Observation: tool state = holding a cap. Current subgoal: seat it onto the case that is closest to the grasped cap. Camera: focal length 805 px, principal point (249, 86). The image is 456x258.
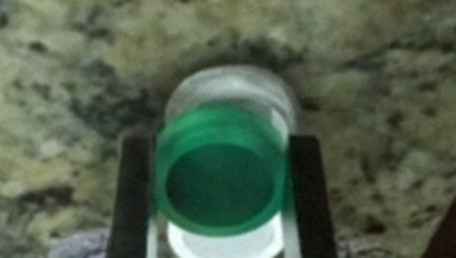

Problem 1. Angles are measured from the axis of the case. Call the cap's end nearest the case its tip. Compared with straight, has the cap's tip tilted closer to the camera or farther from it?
Farther from the camera.
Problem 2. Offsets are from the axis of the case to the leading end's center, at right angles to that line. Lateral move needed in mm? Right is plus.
3.7 mm
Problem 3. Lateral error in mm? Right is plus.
-3.7 mm
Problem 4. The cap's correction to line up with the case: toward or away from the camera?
Toward
